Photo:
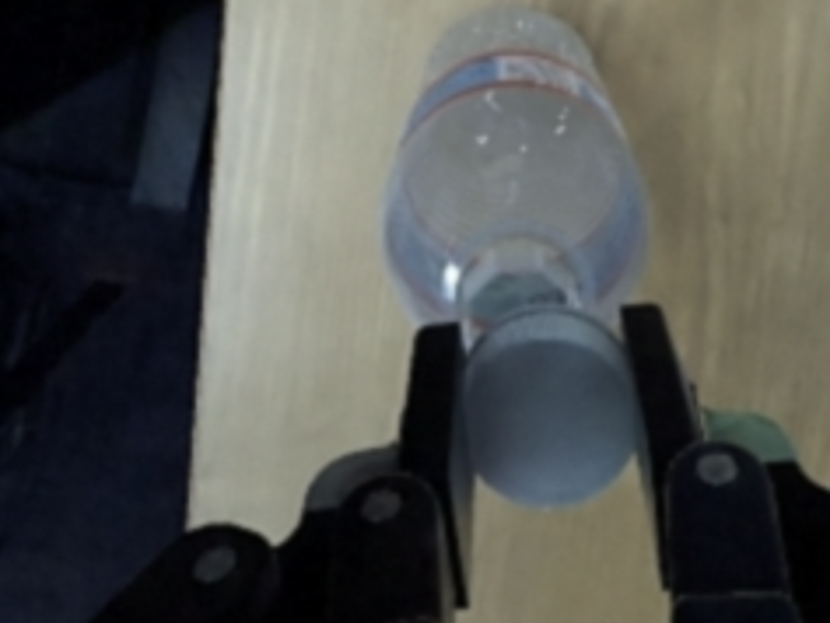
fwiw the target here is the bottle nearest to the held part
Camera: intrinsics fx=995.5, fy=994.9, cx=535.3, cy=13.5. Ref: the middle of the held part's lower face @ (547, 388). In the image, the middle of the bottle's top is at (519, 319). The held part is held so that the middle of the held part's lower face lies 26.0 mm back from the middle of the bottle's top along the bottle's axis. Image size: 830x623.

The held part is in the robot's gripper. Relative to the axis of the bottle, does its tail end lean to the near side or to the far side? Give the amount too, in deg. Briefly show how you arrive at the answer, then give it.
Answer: If it were straight, the held part would be seen about 30° from end-on
It's seen about 25° from end-on
Its tail end leans 30 - 25 = 5° to the near side, so its leading end points to the far side
=> near side, 5°
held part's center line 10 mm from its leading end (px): (548, 417)
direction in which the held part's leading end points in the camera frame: [-0.01, -0.07, 1.00]
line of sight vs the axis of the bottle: 27°
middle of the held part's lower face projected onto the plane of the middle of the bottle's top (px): (541, 314)
